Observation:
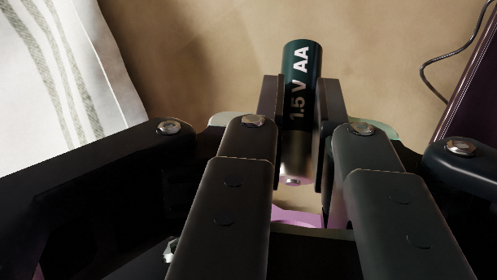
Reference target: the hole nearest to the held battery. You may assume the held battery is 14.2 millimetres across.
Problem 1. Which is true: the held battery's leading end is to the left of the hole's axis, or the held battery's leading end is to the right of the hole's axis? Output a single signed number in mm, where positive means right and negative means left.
-0.4
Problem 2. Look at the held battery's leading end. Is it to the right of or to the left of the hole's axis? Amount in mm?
Left, 0.4 mm
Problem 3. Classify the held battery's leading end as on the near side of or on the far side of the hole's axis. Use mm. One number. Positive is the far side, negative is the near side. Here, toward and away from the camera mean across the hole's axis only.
-5.1
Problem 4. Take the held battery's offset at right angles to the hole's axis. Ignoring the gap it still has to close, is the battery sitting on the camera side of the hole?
Yes
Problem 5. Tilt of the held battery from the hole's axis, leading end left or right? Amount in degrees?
0°
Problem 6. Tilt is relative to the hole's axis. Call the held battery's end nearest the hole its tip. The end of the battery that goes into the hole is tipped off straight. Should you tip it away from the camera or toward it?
away
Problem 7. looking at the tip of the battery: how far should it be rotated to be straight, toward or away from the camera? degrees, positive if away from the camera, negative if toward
+23°
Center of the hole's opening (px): (290, 228)
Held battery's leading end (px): (292, 184)
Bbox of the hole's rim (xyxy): [262, 219, 320, 239]
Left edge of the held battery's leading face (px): (271, 182)
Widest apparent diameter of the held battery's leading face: 42 px
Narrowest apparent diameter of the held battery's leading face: 8 px
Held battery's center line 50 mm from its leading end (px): (302, 48)
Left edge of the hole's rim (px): (262, 225)
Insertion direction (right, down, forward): [-0.04, 0.99, 0.12]
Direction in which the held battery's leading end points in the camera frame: [-0.12, 0.95, -0.28]
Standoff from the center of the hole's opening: 16.5 mm
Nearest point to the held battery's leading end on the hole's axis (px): (293, 181)
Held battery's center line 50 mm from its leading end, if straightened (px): (302, 26)
